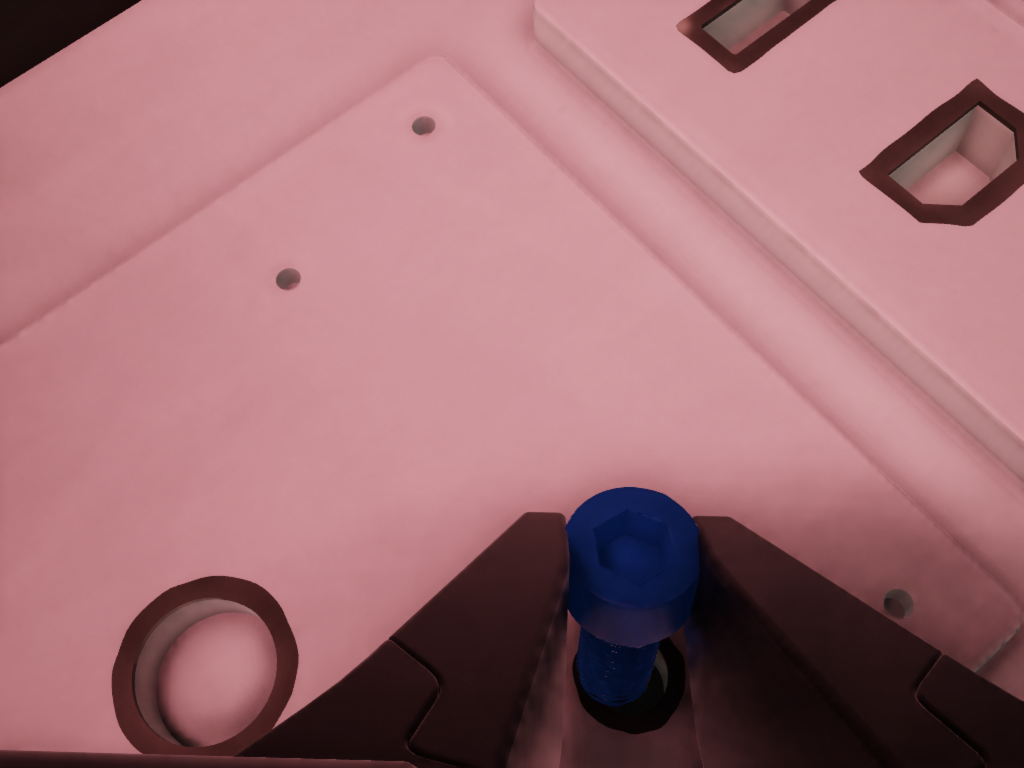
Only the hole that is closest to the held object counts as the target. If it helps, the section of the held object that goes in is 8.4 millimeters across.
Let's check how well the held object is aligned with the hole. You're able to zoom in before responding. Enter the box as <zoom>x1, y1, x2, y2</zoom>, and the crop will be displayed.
<zoom>470, 528, 710, 768</zoom>
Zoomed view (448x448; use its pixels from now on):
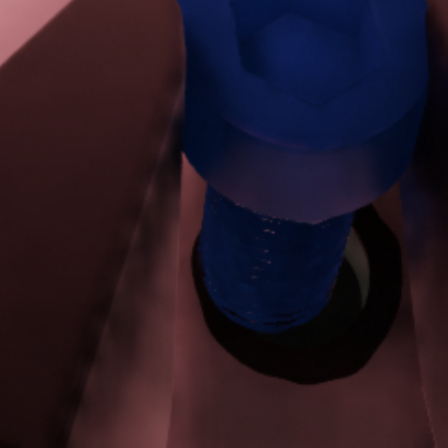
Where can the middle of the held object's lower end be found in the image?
(266, 266)
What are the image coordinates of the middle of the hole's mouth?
(296, 272)
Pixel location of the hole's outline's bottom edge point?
(300, 348)
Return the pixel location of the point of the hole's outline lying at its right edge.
(370, 271)
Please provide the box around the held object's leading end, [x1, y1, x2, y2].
[196, 201, 336, 333]
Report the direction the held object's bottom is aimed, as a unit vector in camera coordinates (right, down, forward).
[0.00, 0.61, 0.79]
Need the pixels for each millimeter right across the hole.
16.6
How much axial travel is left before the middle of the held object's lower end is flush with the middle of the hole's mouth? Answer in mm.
Unclear when looking along the axis: about 0 to 7 mm. A look from the side would help.
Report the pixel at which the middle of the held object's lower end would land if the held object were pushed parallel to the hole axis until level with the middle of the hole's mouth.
(266, 272)
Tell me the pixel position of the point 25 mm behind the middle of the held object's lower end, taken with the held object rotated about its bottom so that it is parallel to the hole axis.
(273, 173)
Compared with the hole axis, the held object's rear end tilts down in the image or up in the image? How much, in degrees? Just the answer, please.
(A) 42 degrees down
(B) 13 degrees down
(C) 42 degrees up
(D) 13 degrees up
D
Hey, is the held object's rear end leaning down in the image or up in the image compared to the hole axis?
up
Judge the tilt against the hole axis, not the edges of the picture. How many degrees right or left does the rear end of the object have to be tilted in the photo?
4° left.
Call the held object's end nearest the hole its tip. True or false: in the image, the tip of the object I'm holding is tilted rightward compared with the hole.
False
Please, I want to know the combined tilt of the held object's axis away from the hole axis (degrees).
14 degrees
